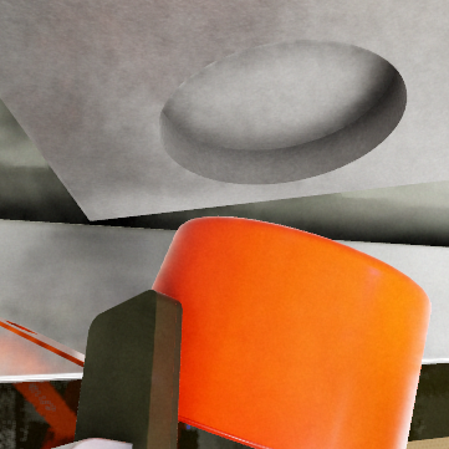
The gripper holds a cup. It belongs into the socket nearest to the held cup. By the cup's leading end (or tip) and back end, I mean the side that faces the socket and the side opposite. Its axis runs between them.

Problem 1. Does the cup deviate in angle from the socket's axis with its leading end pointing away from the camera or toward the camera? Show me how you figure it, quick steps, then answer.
If it were straight, the cup would be seen about 72° from end-on
It's seen about 76° from end-on
Its back end leans 76 - 72 = 4° away from the camera, so its leading end points toward the camera
So: toward

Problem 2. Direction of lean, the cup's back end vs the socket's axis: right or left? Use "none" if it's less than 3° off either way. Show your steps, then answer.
Leading end at [301, 266]
30 mm back along its center line: [263, 391]
If it were straight, that would be at [321, 396]
The difference has a component of 57.5 px left
At about 4.54 px/mm, that's 57.5 / 4.54 = 12.7 mm
Its back end leans asin(12.7 / 30) = 25° that way, so its leading end points right
So: left

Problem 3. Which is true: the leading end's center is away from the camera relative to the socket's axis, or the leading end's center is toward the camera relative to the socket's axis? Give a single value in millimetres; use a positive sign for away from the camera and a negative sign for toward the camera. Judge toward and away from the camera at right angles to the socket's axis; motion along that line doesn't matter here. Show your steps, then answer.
Leading end at [301, 266], socket at [282, 126]
Gap along the axis ≈ 39.0 mm
Pushed straight in, it lands at [280, 126]
Its miss has a component of 0.7 px toward the camera
Scale that way ≈ 2.09 px/mm
Offset = 0.7 / 2.09 = 0.3 mm
So: -0.3
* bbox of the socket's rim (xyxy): [158, 40, 406, 184]
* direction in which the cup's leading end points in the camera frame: [0.31, -0.92, 0.24]
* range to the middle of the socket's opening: 15.2 cm
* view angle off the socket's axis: 58°
